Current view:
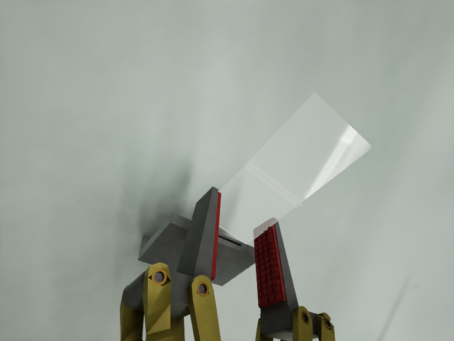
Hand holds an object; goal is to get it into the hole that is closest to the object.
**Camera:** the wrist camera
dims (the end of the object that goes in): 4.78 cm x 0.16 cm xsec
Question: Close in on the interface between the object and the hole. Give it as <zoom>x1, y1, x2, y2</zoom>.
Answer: <zoom>140, 60, 360, 280</zoom>
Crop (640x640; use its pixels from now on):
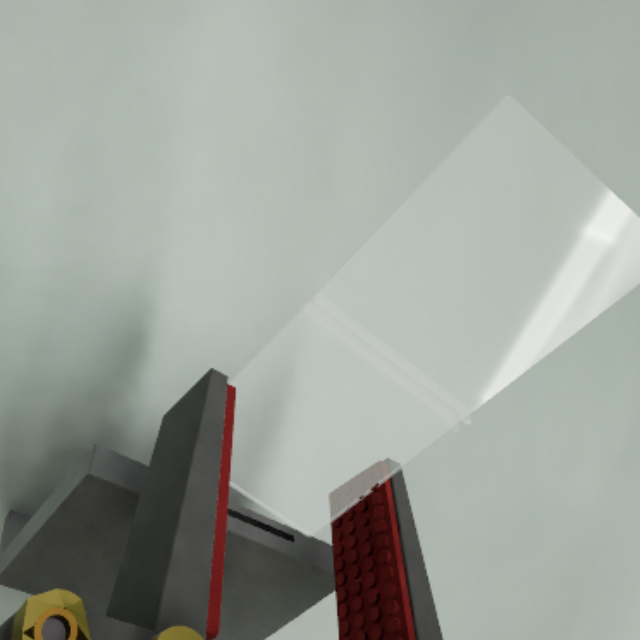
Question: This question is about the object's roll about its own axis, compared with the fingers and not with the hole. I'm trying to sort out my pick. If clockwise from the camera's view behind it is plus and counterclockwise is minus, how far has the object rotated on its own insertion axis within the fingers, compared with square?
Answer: 11.8°
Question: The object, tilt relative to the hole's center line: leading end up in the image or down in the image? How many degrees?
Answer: 0.3° up
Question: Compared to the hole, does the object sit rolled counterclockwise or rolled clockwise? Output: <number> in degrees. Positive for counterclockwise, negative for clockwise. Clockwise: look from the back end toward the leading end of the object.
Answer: -11.8
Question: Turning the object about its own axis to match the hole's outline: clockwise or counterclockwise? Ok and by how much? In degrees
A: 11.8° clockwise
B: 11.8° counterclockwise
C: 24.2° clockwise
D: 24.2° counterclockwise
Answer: B
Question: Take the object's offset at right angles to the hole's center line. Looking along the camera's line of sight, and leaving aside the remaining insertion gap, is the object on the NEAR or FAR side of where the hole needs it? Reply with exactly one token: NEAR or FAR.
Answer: FAR
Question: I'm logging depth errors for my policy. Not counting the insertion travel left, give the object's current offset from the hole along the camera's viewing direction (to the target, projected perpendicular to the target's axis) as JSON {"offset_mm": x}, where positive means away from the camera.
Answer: {"offset_mm": 1.5}
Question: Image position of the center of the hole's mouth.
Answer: [225, 510]
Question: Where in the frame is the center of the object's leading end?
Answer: [243, 492]
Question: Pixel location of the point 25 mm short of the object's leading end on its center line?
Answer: [302, 439]
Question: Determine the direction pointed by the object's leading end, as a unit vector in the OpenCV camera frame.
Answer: [-0.61, 0.66, 0.44]
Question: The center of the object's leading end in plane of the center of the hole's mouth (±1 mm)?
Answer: No
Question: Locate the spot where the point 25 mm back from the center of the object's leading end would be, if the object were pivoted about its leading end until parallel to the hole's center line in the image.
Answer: [301, 438]
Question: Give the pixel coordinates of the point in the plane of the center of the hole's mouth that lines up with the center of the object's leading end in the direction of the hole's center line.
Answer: [227, 506]
